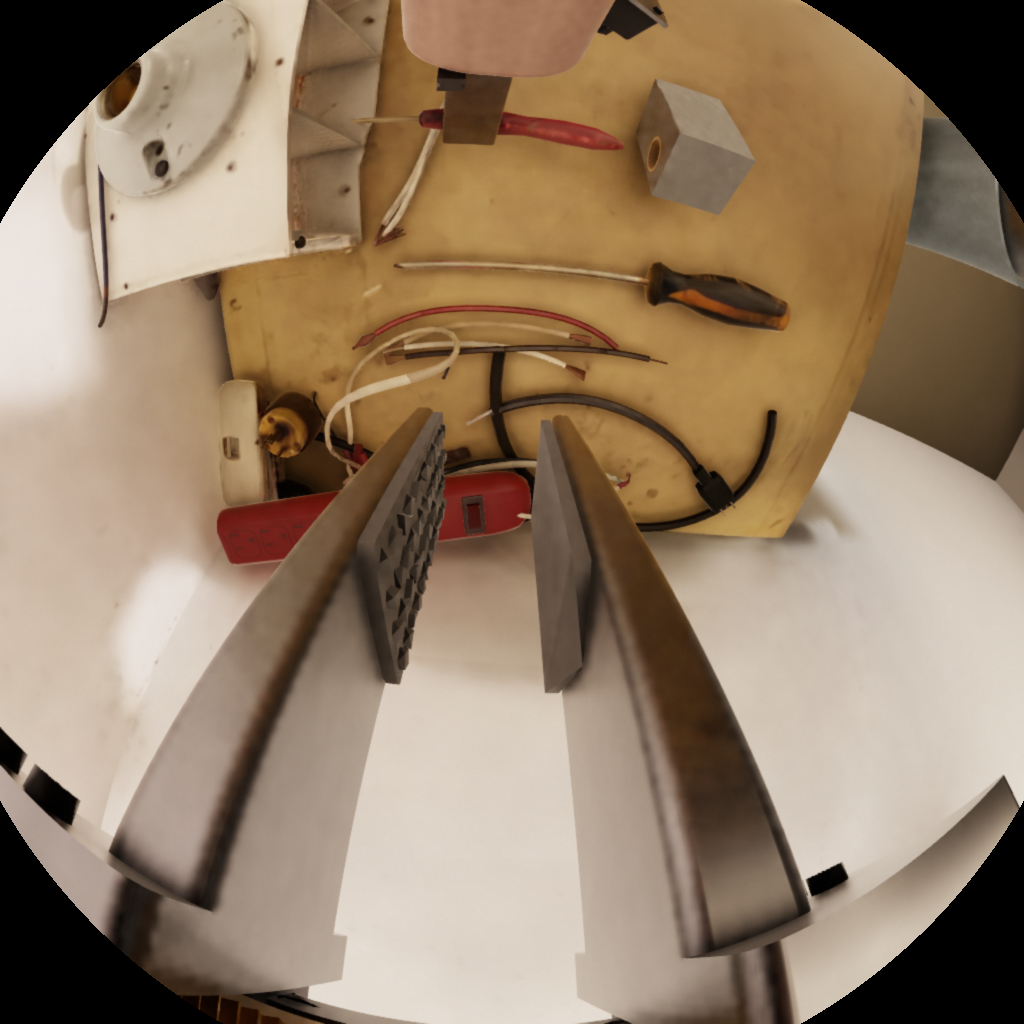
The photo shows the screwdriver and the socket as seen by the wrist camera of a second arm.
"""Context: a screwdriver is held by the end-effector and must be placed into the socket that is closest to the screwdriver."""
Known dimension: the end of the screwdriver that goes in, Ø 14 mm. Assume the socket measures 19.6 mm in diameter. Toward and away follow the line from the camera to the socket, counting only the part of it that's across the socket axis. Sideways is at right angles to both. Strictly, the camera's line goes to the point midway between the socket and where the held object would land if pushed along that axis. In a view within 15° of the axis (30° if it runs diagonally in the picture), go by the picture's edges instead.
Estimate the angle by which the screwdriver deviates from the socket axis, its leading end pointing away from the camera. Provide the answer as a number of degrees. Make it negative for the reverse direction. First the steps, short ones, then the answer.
If it were straight, the screwdriver would be seen about 78° from end-on
It's seen about 68° from end-on
Its rear end leans 78 - 68 = 10° nearer to the camera, so its leading end points further from the camera
Answer: 10
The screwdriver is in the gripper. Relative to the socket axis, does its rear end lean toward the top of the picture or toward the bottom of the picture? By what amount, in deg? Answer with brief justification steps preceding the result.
Leading end at [622, 146]
50 mm back along its center line: [534, 127]
If it were straight, that would be at [531, 132]
The difference has a component of 4.7 px toward the top of the picture
At about 1.64 px/mm, that's 4.7 / 1.64 = 2.9 mm
Its rear end leans asin(2.9 / 50) = 3° that way, so its leading end points toward the bottom of the picture
Answer: 3° up
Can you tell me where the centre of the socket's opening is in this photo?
[653, 154]
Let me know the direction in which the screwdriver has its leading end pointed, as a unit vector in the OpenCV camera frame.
[0.98, -0.04, 0.20]
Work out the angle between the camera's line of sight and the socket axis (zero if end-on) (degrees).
74
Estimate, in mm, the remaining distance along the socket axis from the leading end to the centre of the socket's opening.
18.3 mm
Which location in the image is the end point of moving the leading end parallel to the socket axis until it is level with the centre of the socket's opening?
[653, 153]
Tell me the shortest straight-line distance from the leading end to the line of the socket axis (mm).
0.2
